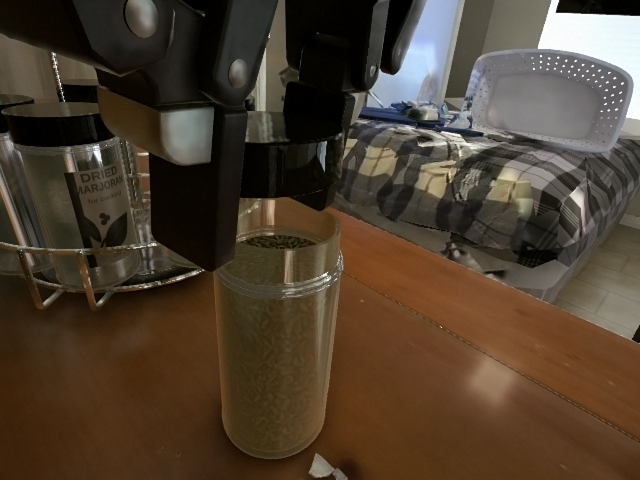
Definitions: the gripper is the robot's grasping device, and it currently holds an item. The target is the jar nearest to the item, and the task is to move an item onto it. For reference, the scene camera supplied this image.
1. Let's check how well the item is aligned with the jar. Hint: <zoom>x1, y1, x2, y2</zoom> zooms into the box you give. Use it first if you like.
<zoom>130, 90, 420, 380</zoom>
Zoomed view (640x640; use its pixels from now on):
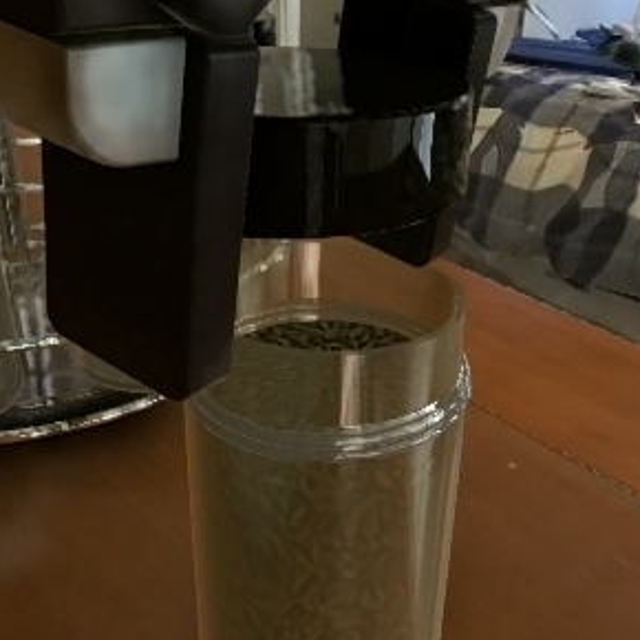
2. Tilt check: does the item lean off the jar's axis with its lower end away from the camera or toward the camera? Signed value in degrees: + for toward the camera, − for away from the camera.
-0.5
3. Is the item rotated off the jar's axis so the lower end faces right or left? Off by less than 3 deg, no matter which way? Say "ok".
ok
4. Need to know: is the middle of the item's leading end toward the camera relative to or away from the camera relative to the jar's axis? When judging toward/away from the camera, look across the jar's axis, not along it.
Toward
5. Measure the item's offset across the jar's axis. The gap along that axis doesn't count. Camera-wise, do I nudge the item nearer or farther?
farther
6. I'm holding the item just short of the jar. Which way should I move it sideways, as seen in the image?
Right.
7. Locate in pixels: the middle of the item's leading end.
(290, 176)
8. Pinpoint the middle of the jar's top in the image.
(330, 289)
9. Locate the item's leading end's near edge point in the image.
(284, 240)
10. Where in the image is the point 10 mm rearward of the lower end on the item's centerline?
(288, 96)
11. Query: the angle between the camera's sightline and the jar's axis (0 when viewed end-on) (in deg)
65.9 deg
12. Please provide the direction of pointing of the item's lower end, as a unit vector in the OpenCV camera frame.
[-0.05, 0.89, 0.46]
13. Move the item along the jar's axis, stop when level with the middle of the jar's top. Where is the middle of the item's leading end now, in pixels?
(290, 306)
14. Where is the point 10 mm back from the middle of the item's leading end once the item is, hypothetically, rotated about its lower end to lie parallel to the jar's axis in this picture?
(290, 96)
